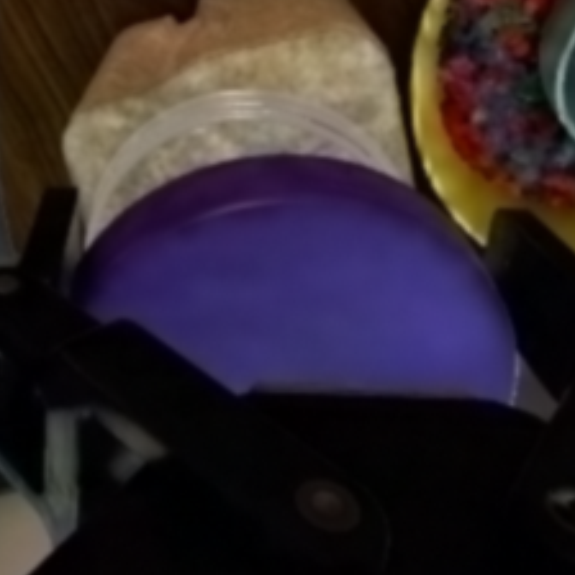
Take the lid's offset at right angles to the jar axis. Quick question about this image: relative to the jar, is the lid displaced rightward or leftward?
It's displaced rightward.
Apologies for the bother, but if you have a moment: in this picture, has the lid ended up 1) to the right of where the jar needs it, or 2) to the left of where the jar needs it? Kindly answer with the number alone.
1
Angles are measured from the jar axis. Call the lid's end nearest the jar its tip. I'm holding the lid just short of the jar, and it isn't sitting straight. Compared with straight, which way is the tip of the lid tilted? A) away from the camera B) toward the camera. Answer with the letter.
B
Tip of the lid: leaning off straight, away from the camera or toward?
Toward
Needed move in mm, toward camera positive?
-1.3 mm
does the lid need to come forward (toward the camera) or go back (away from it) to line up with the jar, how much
back, 1.3 mm
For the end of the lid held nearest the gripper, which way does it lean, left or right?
right
